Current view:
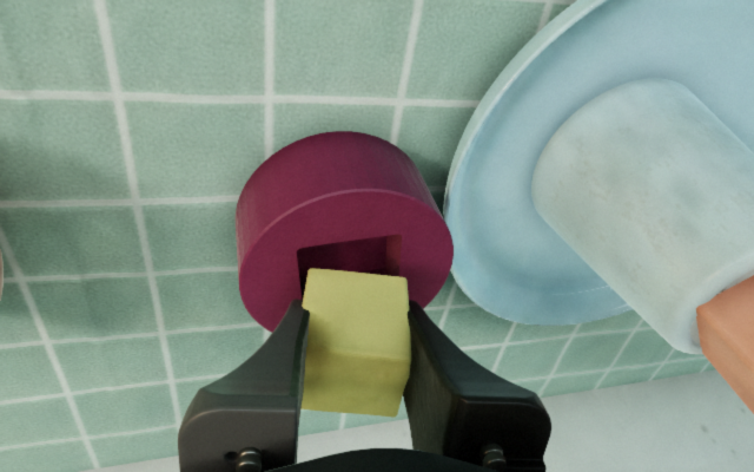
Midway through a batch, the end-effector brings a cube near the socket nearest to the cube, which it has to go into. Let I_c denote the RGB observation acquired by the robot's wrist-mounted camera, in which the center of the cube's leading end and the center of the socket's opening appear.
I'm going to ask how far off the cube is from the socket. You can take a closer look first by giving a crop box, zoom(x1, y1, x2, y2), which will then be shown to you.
zoom(210, 200, 460, 450)
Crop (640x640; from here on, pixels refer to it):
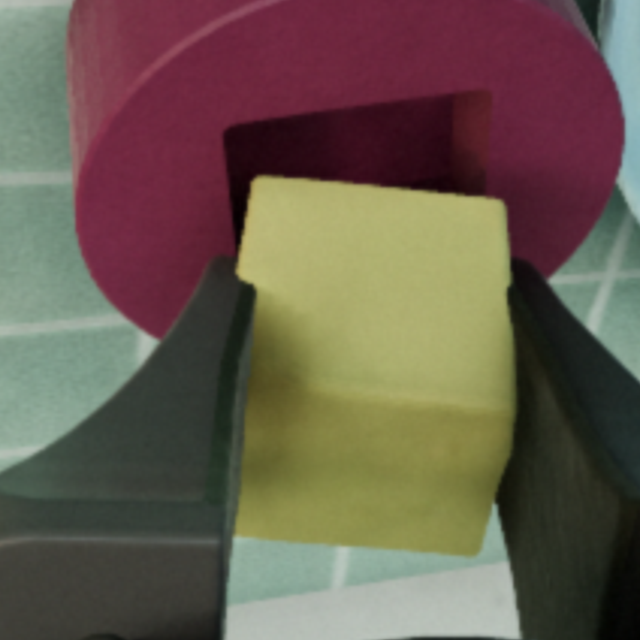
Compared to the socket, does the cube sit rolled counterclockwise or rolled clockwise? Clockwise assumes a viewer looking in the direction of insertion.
clockwise
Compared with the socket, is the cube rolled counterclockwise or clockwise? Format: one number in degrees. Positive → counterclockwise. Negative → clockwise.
-5
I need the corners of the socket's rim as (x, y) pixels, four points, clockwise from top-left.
(221, 125), (493, 85), (481, 263), (241, 304)
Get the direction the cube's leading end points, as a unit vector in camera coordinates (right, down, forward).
[0.02, -0.65, 0.76]
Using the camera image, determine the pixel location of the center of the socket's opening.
(361, 200)
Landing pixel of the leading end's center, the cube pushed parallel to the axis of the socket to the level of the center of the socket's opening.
(359, 234)
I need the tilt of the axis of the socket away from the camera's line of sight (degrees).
47
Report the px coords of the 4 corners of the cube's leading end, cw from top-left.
(251, 174), (507, 197), (474, 359), (246, 339)
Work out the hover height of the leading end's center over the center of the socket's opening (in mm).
7.5
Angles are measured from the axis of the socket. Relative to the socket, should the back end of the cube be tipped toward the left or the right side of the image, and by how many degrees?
Toward the right side, 14 degrees
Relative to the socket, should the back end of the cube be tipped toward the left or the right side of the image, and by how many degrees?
Toward the right side, 14 degrees
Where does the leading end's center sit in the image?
(370, 272)
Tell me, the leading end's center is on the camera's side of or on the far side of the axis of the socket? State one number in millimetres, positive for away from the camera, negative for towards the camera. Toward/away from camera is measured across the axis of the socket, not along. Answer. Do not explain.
6.9
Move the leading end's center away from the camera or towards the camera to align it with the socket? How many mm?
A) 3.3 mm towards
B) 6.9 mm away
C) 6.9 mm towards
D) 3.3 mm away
C
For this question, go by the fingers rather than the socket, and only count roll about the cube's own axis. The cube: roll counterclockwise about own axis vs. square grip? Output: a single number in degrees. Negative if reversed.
1
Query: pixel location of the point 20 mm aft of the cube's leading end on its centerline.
(361, 387)
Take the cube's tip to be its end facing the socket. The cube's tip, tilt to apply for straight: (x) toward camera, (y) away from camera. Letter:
x
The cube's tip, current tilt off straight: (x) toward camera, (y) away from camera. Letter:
y
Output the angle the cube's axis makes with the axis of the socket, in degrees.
15
